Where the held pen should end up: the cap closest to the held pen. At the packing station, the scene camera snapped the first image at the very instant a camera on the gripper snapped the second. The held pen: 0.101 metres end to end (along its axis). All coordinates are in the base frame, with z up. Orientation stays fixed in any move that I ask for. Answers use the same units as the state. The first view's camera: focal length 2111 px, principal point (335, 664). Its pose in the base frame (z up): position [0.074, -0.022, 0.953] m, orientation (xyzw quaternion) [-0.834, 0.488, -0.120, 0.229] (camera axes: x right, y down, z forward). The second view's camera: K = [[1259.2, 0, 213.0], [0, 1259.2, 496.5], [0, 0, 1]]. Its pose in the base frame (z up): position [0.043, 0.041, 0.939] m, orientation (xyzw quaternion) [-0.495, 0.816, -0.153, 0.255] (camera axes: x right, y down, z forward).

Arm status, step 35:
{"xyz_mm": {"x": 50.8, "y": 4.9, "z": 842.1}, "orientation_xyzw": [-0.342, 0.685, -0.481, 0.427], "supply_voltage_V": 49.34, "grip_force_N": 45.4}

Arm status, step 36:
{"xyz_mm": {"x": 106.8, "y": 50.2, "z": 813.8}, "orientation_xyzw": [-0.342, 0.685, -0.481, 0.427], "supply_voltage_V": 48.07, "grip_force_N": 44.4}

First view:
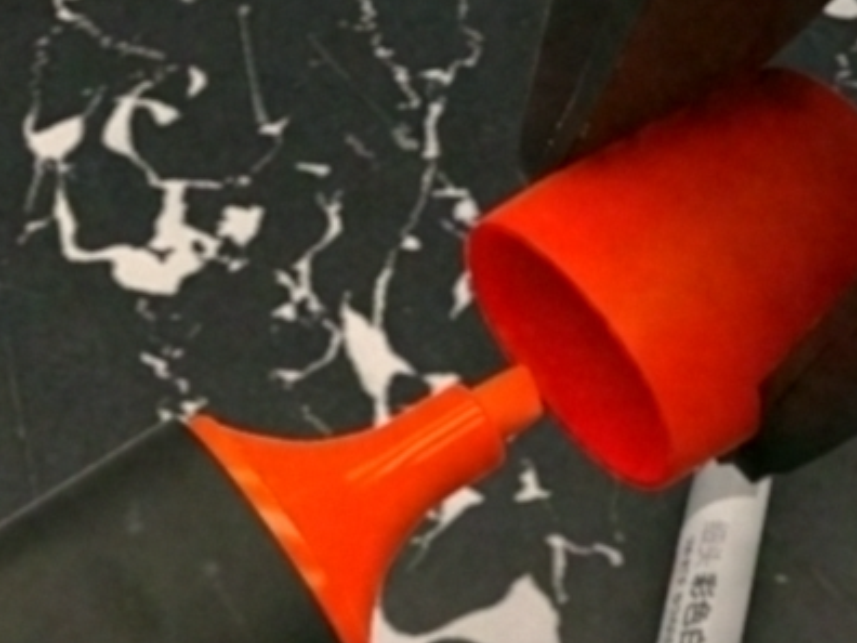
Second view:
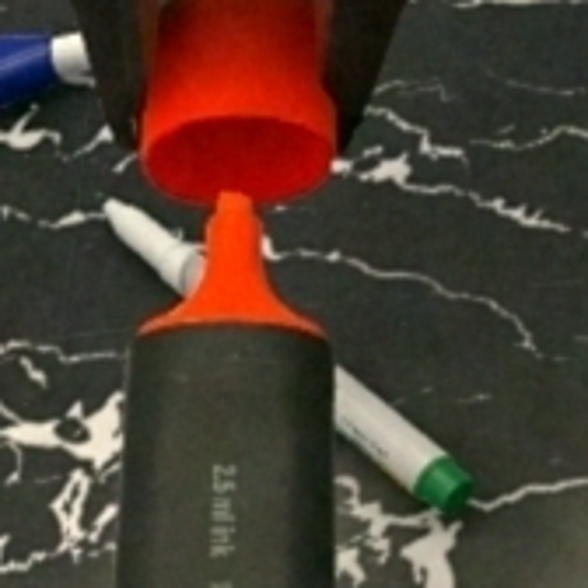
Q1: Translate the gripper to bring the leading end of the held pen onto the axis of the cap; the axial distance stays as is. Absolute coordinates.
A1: {"x": 106.3, "y": 48.7, "z": 818.1}
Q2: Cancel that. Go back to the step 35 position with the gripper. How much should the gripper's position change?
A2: {"x": -56.0, "y": -45.3, "z": 28.3}
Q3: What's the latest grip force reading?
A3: 44.4 N
